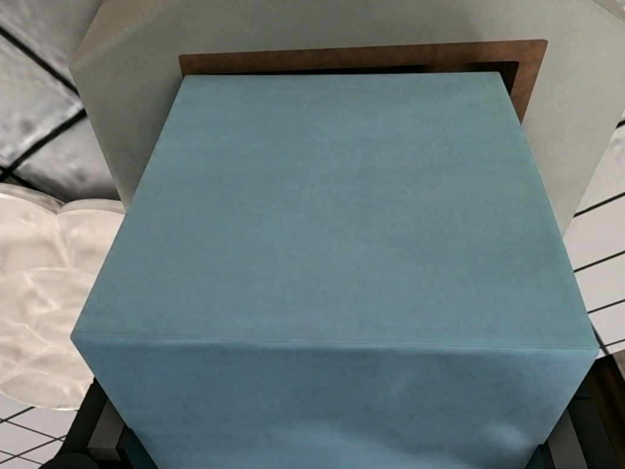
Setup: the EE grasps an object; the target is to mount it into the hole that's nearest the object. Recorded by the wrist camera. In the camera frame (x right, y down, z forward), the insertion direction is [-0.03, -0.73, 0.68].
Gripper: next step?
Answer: Tilt the object's rear end 5 degrees to the right and 3 degrees further from the camera, pivoting on its leading end. Shift the object 5 mm to the right and 4 mm further from the camera. Then slide it straight in.
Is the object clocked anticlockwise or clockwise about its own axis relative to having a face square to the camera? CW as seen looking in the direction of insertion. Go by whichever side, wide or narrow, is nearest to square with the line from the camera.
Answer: anticlockwise
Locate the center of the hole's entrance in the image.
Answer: (356, 182)
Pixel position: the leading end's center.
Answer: (339, 189)
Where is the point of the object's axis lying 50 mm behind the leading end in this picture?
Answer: (333, 348)
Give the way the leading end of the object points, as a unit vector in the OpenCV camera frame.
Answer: [0.07, -0.71, 0.71]
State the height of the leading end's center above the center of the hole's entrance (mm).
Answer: 6 mm
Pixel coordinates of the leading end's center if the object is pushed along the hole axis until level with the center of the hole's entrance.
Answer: (338, 175)
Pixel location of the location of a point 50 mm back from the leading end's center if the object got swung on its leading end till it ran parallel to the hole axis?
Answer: (356, 352)
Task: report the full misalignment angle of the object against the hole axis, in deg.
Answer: 6 degrees
